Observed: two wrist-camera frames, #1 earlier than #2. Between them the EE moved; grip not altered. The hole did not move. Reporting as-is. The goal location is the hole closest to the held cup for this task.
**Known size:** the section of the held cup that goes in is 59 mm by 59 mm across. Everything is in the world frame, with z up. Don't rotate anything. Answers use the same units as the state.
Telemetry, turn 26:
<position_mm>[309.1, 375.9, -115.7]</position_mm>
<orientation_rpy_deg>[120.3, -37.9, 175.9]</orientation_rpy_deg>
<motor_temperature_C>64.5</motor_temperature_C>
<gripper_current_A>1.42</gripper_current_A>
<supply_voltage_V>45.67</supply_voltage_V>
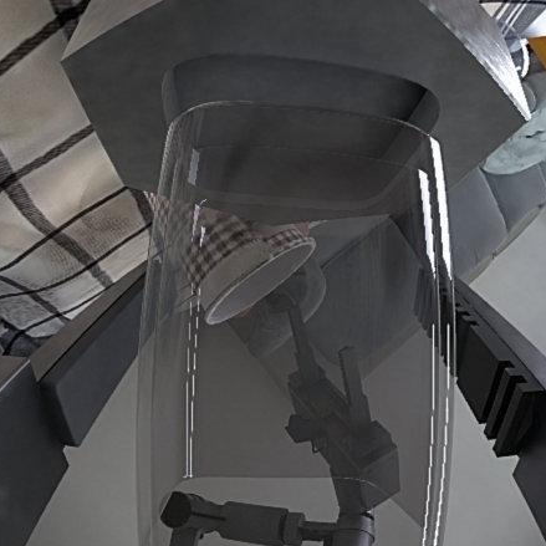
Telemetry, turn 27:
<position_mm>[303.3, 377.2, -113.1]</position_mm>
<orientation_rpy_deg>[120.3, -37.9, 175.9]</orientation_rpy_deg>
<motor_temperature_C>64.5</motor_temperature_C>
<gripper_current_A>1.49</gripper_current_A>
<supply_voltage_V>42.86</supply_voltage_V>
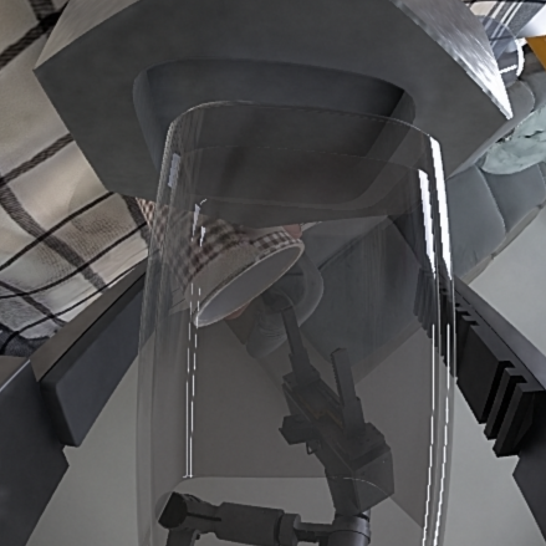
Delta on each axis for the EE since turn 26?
[-5.8, 1.3, 2.6]
